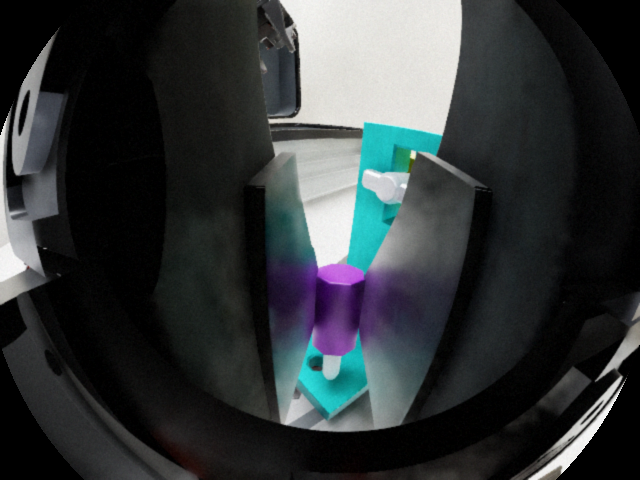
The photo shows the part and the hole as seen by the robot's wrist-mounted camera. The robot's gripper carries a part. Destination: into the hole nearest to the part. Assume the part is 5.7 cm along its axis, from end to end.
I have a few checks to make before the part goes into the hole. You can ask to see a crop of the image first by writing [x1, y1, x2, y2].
[280, 330, 390, 440]
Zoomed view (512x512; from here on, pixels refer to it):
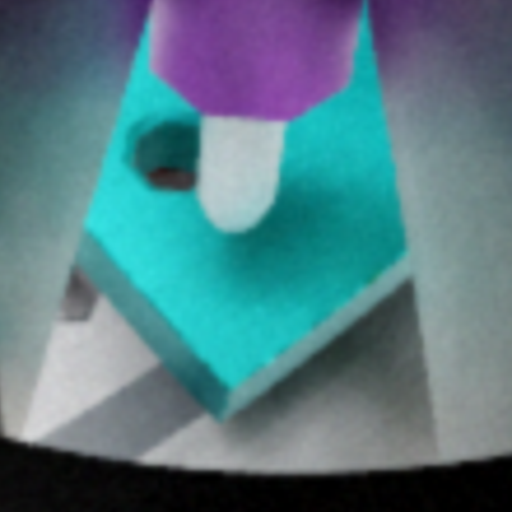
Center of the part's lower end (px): (233, 215)
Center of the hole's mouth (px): (176, 150)
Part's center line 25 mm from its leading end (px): (252, 44)
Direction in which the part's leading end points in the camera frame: [-0.04, 0.96, 0.28]
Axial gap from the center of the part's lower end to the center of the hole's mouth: 2.6 mm
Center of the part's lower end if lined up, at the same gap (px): (177, 139)
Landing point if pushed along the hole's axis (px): (231, 225)
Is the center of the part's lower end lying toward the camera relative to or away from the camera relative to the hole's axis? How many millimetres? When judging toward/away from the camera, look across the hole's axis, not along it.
Toward, 8.7 mm
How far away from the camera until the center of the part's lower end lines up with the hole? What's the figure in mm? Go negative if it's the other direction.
8.7
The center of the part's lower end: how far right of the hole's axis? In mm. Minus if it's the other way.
7.2
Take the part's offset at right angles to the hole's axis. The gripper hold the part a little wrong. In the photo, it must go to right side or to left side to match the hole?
Left side
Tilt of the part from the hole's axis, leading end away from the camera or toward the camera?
Toward
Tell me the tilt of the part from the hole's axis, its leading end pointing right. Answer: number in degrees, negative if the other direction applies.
3
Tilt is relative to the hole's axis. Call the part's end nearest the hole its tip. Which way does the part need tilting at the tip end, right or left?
Left
